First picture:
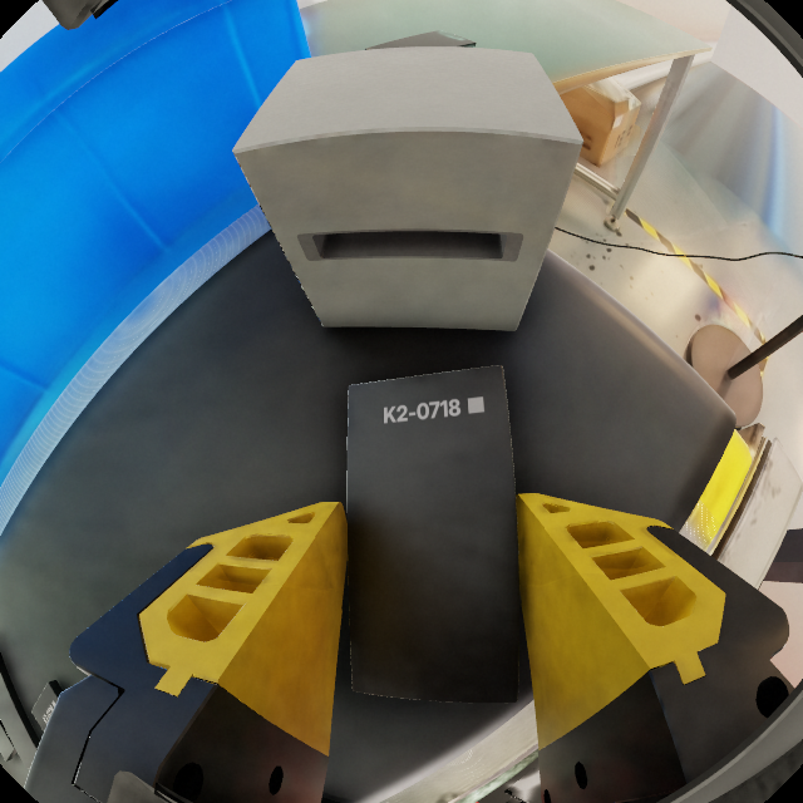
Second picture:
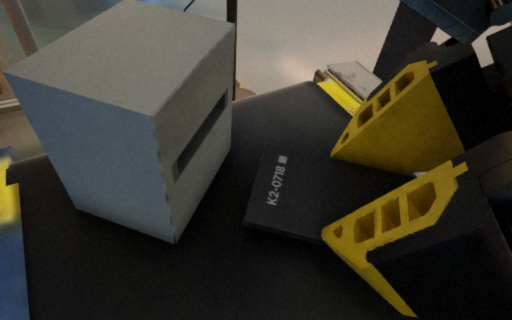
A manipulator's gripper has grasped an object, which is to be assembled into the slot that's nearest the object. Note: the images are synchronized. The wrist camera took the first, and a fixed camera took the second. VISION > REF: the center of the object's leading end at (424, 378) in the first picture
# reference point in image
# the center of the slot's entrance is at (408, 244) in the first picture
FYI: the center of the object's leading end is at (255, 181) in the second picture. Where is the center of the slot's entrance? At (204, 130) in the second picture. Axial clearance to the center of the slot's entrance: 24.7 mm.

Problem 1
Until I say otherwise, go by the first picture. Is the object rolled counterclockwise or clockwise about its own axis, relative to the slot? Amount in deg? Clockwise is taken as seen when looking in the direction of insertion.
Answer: 13 degrees counterclockwise
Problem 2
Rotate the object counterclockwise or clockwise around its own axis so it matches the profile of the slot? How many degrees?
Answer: 13 degrees clockwise
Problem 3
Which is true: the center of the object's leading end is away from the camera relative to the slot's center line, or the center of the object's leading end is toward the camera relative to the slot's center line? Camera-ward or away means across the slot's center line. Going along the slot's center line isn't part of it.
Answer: away
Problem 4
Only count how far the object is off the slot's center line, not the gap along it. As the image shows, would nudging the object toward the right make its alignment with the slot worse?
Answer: Yes
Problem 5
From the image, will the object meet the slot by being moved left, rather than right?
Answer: Yes
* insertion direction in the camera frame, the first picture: [0.06, -0.95, 0.31]
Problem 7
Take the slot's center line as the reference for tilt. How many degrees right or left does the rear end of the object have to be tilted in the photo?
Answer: 5° left.
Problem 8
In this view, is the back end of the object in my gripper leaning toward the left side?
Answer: No
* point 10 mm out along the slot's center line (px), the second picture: (225, 136)
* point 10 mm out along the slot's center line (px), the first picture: (406, 275)
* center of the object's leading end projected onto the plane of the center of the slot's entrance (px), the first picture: (427, 304)
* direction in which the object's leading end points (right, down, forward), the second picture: [-0.97, -0.23, 0.10]
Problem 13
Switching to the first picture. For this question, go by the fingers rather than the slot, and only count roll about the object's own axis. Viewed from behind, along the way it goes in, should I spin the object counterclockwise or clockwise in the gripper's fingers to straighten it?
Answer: clockwise
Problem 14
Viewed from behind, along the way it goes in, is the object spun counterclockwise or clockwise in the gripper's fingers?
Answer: counterclockwise
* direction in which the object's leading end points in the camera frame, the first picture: [-0.02, -0.95, 0.31]
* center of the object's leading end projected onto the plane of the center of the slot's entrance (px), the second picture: (209, 166)
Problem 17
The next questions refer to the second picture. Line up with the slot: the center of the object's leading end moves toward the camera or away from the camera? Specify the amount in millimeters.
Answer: 23.3 mm toward
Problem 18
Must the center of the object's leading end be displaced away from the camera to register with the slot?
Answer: no
